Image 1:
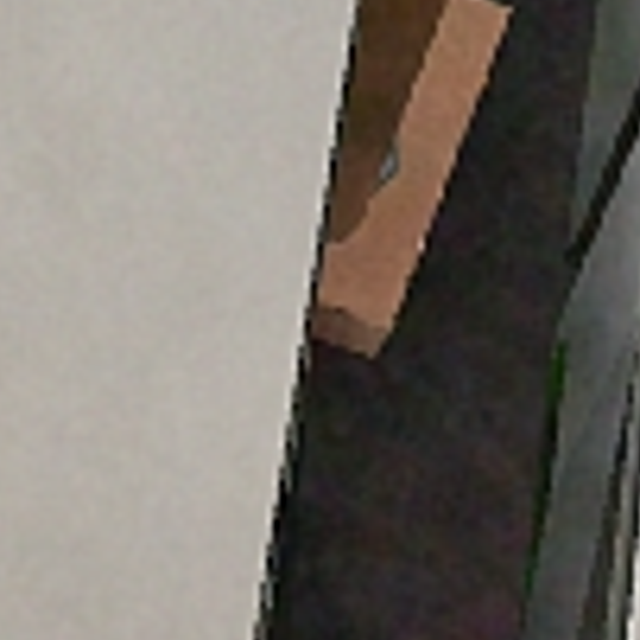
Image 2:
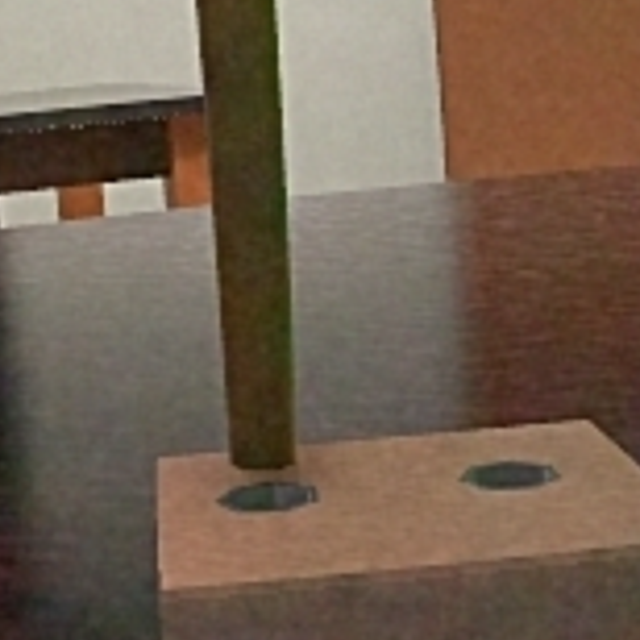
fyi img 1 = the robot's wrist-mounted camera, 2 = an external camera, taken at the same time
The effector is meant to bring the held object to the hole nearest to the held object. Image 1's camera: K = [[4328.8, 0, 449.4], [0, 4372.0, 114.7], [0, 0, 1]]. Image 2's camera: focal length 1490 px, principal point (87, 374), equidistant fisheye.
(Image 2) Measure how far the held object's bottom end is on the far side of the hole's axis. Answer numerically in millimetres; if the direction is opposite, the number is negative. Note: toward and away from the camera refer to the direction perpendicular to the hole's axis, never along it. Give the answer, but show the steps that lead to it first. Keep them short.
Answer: Leading end at (264, 461), hole at (268, 497)
Gap along the axis ≈ 0.9 mm
Pushed straight in, it lands at (265, 474)
Its miss has a component of 23.0 px to the far side
Scale that way ≈ 4.53 px/mm
Offset = 23.0 / 4.53 = 5.1 mm
Answer: 5.1
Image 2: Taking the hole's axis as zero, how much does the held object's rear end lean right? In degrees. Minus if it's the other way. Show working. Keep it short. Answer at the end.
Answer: Leading end at (264, 461)
20 mm back along its center line: (247, 157)
If it were straight, that would be at (242, 157)
The difference has a component of 5.5 px right
At about 15.75 px/mm, that's 5.5 / 15.75 = 0.3 mm
Its rear end leans asin(0.3 / 20) = 1° that way, so its leading end points left
Answer: 1
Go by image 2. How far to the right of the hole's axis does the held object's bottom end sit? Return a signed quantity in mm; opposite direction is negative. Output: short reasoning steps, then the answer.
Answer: Leading end at (264, 461), hole at (268, 497)
Gap along the axis ≈ 0.9 mm
Pushed straight in, it lands at (265, 474)
Its miss has a component of 1.6 px left
Scale that way ≈ 15.5 px/mm
Offset = 1.6 / 15.5 = 0.1 mm
Answer: -0.1
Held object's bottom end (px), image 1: (333, 214)
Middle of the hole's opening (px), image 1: (358, 154)
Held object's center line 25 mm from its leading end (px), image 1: (343, 169)
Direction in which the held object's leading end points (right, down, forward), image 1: [-0.06, 0.15, 0.99]
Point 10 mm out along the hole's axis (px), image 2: (258, 341)
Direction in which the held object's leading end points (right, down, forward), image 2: [0.08, 0.97, 0.21]
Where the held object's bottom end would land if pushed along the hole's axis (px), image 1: (332, 215)
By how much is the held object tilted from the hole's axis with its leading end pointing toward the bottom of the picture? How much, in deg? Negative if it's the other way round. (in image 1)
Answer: 0
